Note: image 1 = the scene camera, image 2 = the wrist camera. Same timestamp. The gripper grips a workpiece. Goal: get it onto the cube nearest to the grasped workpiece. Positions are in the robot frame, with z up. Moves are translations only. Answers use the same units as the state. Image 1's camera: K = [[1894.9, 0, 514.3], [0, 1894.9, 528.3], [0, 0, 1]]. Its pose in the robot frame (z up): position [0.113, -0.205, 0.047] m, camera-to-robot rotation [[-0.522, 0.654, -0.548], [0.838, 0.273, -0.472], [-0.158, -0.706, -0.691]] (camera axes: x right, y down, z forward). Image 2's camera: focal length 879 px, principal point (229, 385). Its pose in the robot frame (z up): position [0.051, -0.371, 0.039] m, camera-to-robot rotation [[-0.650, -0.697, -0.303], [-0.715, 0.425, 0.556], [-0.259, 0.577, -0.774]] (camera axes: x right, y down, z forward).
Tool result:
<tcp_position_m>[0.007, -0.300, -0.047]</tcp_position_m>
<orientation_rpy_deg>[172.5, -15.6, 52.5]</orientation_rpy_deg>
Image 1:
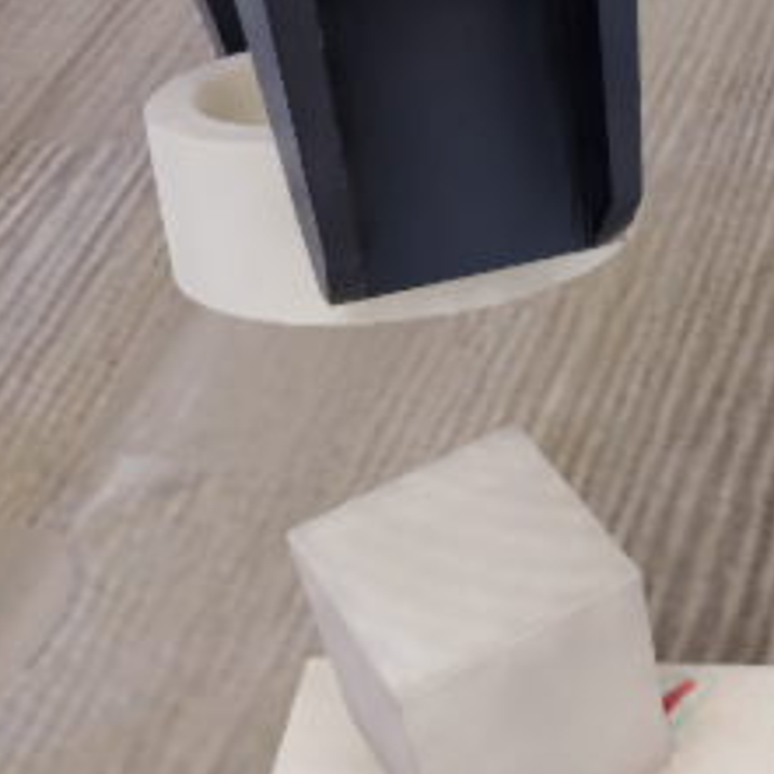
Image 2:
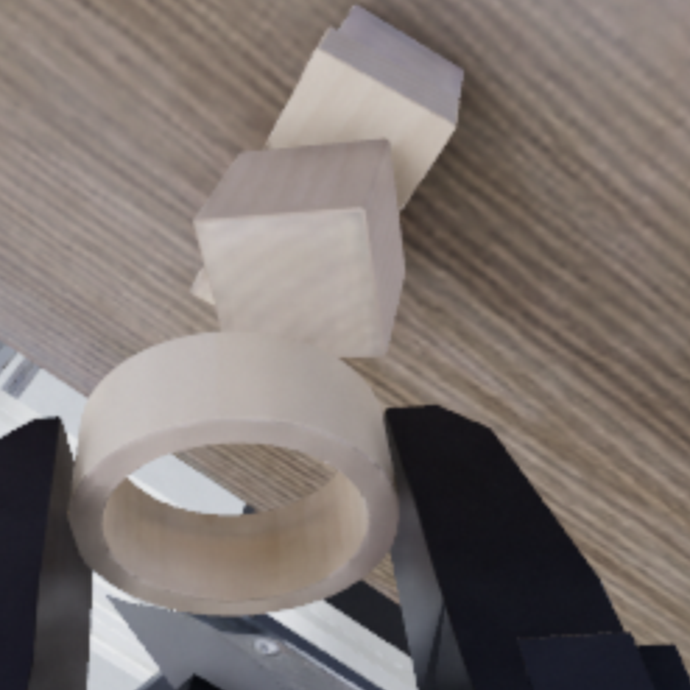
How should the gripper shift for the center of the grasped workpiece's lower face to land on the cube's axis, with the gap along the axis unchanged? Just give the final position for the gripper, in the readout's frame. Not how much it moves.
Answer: [0.009, -0.301, -0.047]

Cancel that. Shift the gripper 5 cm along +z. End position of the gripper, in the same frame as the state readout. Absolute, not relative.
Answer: [0.007, -0.300, 0.003]

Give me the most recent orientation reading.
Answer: [172.5, -15.6, 52.5]
